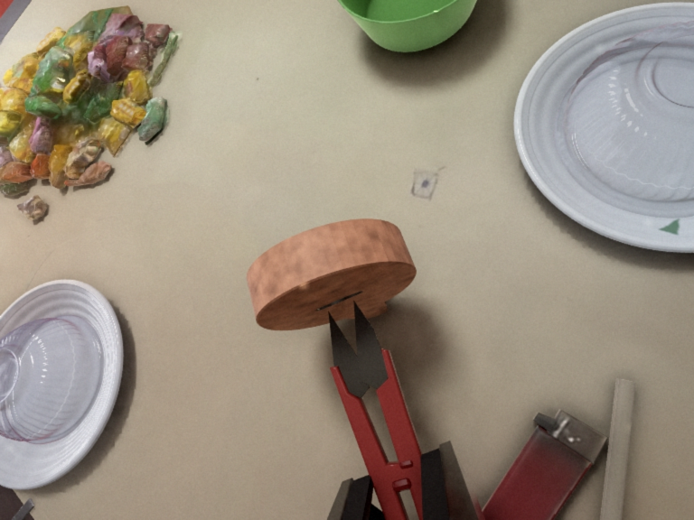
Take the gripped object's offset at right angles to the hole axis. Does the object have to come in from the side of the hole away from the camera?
Yes
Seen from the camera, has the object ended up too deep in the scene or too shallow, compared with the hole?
Too deep
